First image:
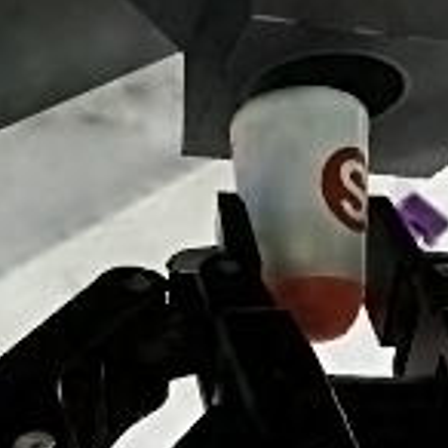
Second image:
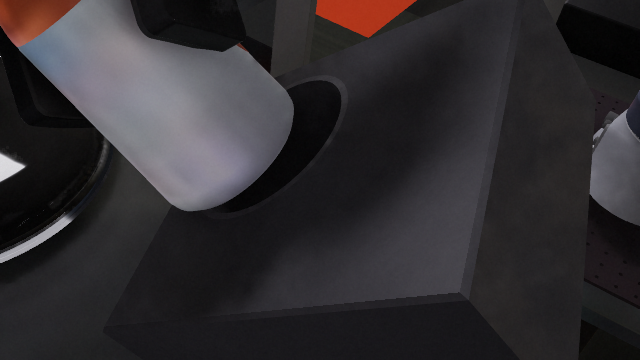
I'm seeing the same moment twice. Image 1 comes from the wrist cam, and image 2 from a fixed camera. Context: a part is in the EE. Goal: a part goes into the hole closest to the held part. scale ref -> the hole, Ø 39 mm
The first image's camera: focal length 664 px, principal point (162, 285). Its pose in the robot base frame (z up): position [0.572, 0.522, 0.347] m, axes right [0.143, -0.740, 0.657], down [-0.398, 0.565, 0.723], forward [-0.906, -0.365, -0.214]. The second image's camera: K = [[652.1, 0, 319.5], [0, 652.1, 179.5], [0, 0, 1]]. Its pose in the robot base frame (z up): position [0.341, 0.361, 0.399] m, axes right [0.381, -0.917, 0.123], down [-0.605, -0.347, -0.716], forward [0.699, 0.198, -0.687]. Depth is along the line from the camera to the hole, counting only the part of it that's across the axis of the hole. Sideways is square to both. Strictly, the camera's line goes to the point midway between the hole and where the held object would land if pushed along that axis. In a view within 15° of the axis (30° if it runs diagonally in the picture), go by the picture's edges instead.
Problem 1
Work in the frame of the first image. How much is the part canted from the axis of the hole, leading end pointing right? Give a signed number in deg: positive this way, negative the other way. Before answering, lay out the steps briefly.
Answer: Leading end at (297, 113)
50 mm back along its center line: (303, 303)
If it were straight, that would be at (300, 302)
The difference has a component of 2.6 px right
At about 4.19 px/mm, that's 2.6 / 4.19 = 0.6 mm
Its rear end leans asin(0.6 / 50) = 1° that way, so its leading end points left
Final answer: -1
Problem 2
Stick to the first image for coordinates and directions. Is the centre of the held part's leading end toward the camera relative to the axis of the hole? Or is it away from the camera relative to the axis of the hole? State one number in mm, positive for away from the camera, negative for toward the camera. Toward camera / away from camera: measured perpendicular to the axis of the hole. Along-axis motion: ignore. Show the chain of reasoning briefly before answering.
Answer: The first image: leading end at (297, 113), hole at (323, 96)
The second image: leading end at (237, 155), hole at (269, 143)
Let g be the gap along the axis, d the offset away from the first image's camera, and s the offset to the right in the first image
s ≈ -6.4 mm
In the first image it looks 3.9 mm out along the axis: 0.88 g + 0.47 d + 0.01 s = 3.9
In the second image it looks 2.9 mm out along the axis: 0.9 g - 0.39 d - 0.18 s = 2.9
Solving: g = 3.1 mm, d = 2.6 mm
Final answer: +2.6
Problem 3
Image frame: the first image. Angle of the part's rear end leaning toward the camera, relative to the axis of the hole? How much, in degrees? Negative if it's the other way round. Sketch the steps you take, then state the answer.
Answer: If it were straight, the part would be seen about 63° from end-on
It's seen about 64° from end-on
Its rear end leans 64 - 63 = 1° away from the camera, so its leading end points toward the camera
Final answer: -1
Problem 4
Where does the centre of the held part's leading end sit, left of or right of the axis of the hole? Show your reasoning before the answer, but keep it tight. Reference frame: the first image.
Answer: Leading end at (297, 113), hole at (323, 96)
Gap along the axis ≈ 3.1 mm
Pushed straight in, it lands at (297, 103)
Its miss has a component of 25.6 px left
Scale that way ≈ 3.98 px/mm
Offset = 25.6 / 3.98 = 6.4 mm
Final answer: left
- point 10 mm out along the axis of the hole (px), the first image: (324, 132)
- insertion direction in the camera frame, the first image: [0.03, -0.98, 0.22]
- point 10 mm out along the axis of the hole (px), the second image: (240, 112)
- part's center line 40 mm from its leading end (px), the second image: (101, 17)
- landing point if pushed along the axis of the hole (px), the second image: (245, 164)
